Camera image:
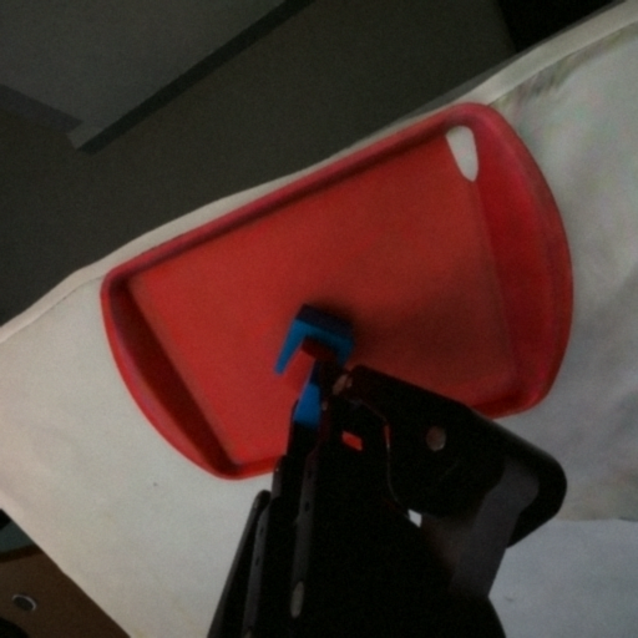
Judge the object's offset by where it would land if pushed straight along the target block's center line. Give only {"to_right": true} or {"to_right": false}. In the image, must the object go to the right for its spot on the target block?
{"to_right": false}

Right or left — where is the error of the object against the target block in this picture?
Right

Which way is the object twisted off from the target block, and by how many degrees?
Counterclockwise, 11°

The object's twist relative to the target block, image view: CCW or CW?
CCW

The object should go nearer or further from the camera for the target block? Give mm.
Nearer, 2 mm.

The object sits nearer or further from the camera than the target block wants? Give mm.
Further, 2 mm.

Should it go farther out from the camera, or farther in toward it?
Farther in toward the camera, 2 mm.
